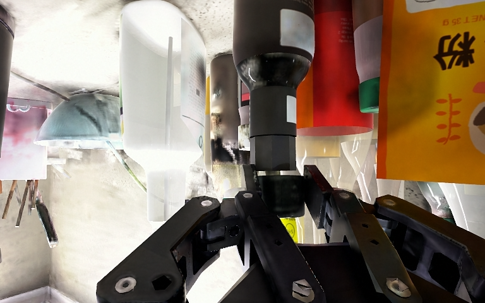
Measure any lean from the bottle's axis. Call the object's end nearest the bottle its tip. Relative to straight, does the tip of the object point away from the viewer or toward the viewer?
away
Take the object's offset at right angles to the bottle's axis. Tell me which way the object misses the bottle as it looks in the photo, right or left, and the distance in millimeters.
Right, 2.4 millimeters
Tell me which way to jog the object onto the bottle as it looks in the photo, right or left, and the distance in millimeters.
Left, 2.4 millimeters
